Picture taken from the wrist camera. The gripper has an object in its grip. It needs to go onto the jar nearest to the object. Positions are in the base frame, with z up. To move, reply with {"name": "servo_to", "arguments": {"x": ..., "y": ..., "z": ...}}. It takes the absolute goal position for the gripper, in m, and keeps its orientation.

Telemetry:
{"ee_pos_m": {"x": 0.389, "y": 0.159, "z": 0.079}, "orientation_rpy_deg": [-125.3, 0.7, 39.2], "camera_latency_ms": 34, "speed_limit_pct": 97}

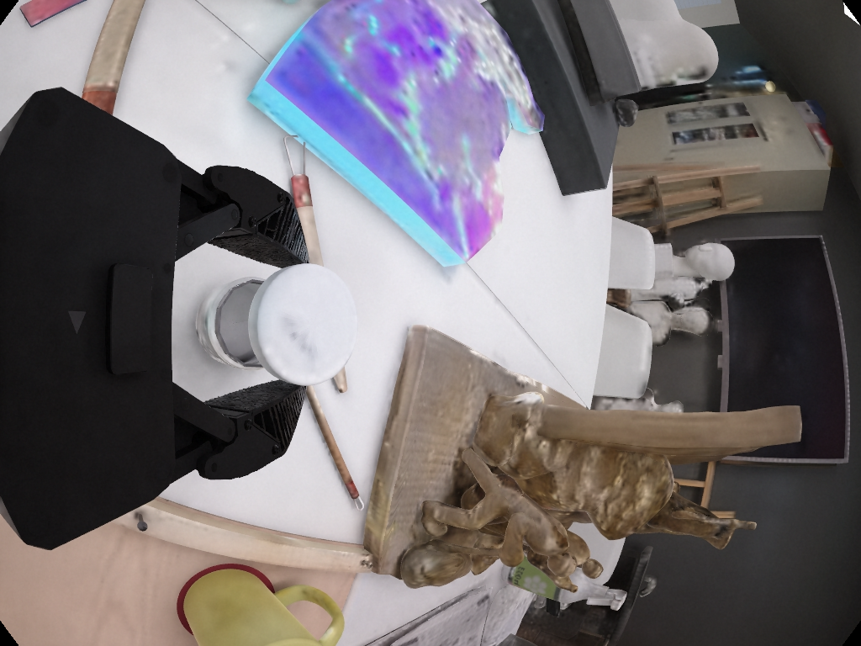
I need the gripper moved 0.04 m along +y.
{"name": "servo_to", "arguments": {"x": 0.389, "y": 0.199, "z": 0.079}}
